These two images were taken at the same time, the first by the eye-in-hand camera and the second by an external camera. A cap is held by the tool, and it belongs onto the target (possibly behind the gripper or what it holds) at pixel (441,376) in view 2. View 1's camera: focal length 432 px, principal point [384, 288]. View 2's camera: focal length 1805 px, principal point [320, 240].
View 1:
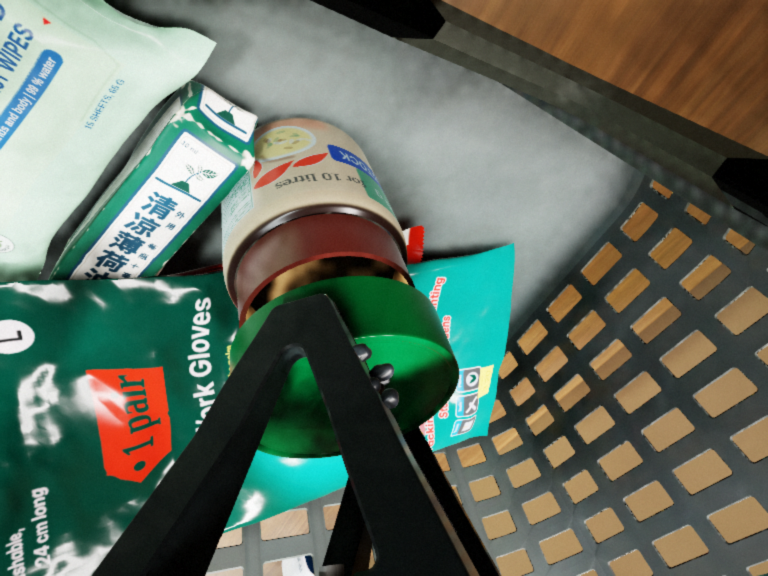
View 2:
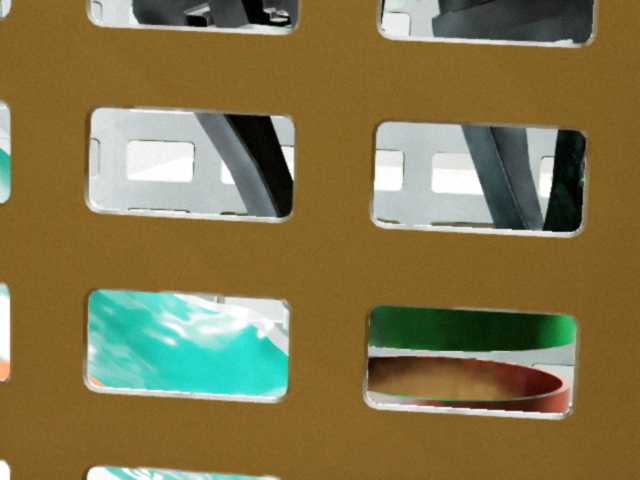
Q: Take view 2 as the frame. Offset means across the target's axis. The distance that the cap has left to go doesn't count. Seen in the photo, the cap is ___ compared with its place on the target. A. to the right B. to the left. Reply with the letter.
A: B
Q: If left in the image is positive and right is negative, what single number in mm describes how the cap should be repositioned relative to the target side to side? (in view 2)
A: -3.2 mm
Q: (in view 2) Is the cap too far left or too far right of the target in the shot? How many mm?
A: Left, 3.2 mm
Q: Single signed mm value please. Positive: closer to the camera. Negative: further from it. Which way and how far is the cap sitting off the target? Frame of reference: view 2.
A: 1.4
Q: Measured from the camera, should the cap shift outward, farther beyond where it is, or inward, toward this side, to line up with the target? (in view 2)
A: Outward
